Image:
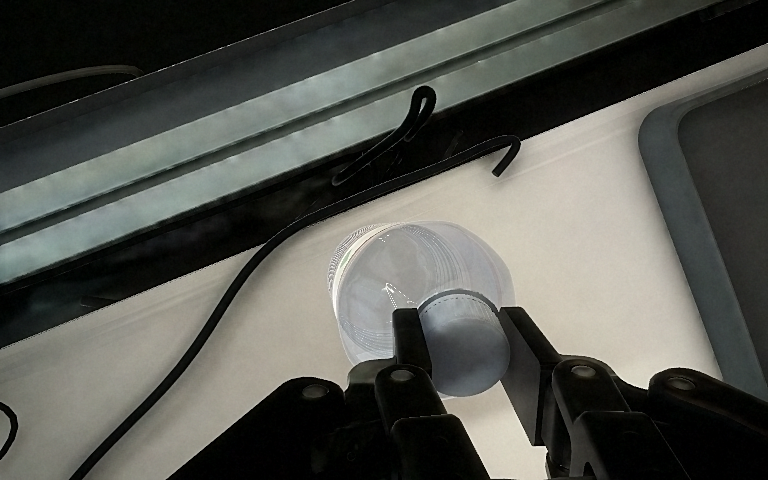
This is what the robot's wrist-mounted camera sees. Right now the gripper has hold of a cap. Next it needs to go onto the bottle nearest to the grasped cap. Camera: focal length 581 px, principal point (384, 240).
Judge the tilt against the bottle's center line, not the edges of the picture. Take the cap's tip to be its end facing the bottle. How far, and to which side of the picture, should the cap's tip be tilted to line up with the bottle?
4° to the left
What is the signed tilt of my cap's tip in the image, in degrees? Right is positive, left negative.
4°
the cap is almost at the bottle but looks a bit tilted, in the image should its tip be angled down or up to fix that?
its tip should be angled down.
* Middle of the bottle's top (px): (450, 326)
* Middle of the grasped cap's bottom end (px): (454, 329)
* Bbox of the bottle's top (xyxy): [412, 287, 487, 364]
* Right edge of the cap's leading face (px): (500, 329)
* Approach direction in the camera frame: [-0.12, -0.02, 0.99]
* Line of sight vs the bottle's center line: 17°
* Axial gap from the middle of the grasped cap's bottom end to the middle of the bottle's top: 6 mm
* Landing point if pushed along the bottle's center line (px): (450, 325)
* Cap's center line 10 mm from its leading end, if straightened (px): (463, 335)
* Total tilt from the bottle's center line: 20°
